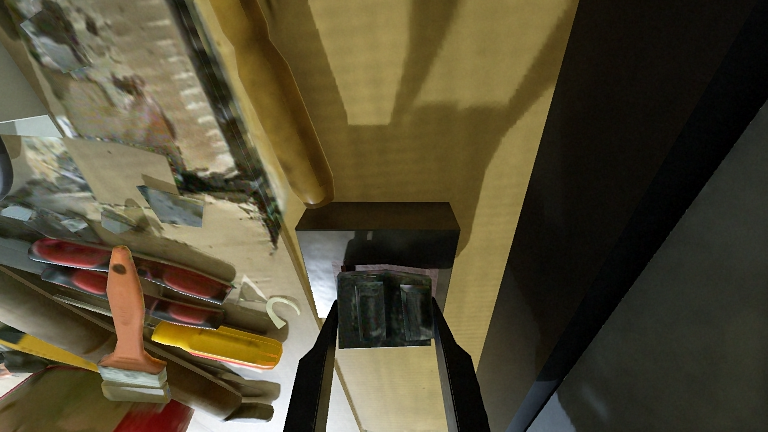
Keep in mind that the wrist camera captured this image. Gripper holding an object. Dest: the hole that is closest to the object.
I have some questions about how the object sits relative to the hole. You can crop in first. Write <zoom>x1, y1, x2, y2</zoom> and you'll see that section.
<zoom>310, 210, 500, 400</zoom>
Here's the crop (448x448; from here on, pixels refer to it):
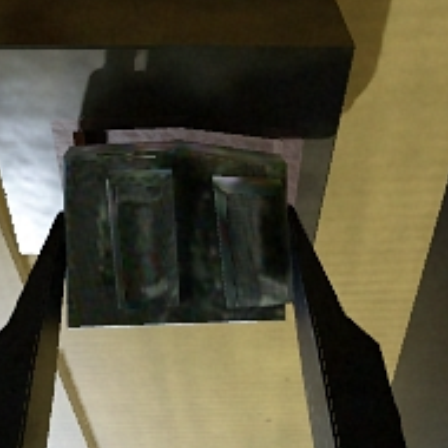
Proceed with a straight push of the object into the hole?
No. Swing the object's rear end 31.0 degrees to the far side, pivoting on its leading end. Then guide it straight in.
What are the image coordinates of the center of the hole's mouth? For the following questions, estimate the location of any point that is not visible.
[177, 185]
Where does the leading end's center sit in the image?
[176, 222]
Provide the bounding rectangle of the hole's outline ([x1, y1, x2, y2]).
[72, 128, 282, 234]
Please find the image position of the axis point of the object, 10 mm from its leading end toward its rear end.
[176, 239]
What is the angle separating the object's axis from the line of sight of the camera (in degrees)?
22.6
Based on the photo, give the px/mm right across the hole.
3.6
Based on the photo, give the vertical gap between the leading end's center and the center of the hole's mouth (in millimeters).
12.0
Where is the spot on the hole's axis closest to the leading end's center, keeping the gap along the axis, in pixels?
[177, 222]
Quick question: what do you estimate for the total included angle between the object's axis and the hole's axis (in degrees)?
31.0
